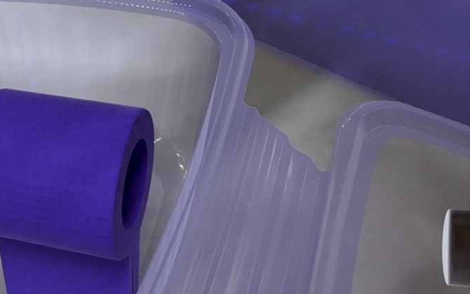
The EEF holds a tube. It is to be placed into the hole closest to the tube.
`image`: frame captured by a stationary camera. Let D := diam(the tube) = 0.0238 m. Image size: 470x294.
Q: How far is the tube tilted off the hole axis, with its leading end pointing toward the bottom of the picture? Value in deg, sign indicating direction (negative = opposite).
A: 6
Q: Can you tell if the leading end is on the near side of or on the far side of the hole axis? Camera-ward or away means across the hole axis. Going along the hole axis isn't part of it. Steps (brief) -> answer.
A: Leading end at (448, 246), hole at (135, 184)
Gap along the axis ≈ 77.3 mm
Pushed straight in, it lands at (136, 191)
Its miss has a component of 2.2 px to the far side
Scale that way ≈ 0.81 px/mm
Offset = 2.2 / 0.81 = 2.7 mm
Answer: far side
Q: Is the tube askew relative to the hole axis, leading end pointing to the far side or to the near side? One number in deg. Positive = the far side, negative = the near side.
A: 3
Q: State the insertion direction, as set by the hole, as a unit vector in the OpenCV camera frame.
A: [-0.95, -0.15, 0.26]
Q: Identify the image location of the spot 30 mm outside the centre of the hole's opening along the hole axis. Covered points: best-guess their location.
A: (249, 204)
